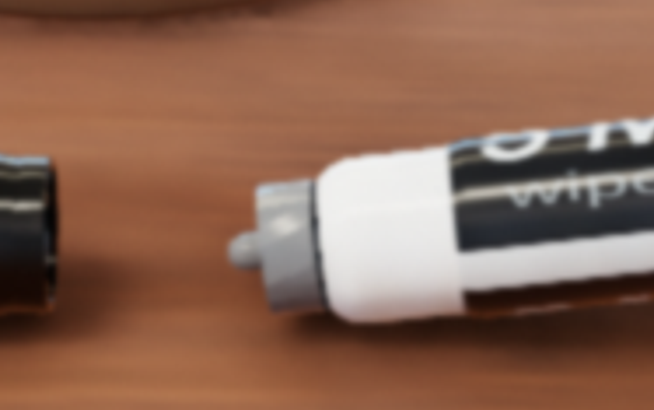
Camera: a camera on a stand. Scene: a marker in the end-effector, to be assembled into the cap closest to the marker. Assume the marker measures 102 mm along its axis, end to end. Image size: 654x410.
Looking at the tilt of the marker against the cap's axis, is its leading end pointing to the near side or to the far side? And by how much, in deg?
far side, 6°
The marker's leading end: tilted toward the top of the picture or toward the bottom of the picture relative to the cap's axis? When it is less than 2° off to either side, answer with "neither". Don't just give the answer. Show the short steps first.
Leading end at [227, 255]
30 mm back along its center line: [529, 221]
If it were straight, that would be at [529, 259]
The difference has a component of 38.1 px toward the top of the picture
At about 10.13 px/mm, that's 38.1 / 10.13 = 3.8 mm
Its back end leans asin(3.8 / 30) = 7° that way, so its leading end points toward the bottom of the picture
Answer: down
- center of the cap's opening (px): [52, 234]
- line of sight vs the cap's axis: 85°
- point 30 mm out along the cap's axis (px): [356, 239]
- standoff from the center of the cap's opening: 17.3 mm
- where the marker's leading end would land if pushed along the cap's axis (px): [52, 252]
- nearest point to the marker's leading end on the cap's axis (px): [227, 237]
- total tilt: 9°
